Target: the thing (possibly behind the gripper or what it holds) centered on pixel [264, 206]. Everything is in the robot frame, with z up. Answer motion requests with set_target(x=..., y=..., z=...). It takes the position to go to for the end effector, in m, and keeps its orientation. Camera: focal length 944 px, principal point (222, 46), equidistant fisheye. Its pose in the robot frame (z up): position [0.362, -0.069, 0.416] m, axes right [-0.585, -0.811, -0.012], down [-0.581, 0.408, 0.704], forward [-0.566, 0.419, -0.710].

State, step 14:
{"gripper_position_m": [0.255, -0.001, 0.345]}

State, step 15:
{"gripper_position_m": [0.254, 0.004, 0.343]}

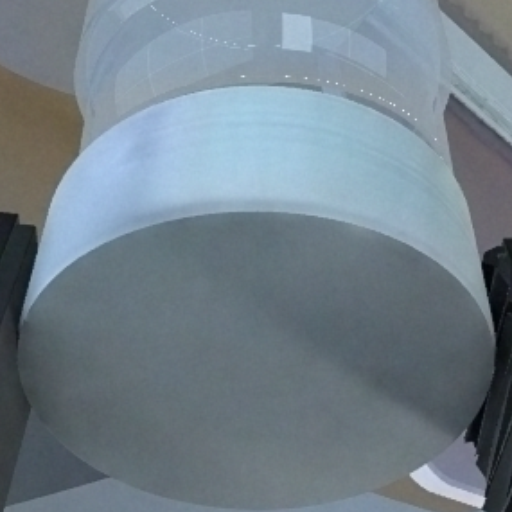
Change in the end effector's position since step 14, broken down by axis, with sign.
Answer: [-0.001, 0.005, -0.002]
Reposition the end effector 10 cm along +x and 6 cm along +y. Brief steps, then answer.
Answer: Now at [0.254, 0.004, 0.343]
Move by [0.100, 0.060, 0.000]
x: 0.254 + 0.100 = 0.354
y: 0.004 + 0.060 = 0.064
z: 0.343 + 0.000 = 0.343
So: set_target(x=0.354, y=0.064, z=0.343)
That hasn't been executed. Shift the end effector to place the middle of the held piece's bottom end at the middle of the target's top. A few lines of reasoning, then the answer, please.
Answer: Now at [0.254, 0.004, 0.343]
Move by [-0.001, -0.001, -0.012]
x: 0.254 - 0.001 = 0.253
y: 0.004 - 0.001 = 0.003
z: 0.343 - 0.012 = 0.331
So: set_target(x=0.253, y=0.003, z=0.331)
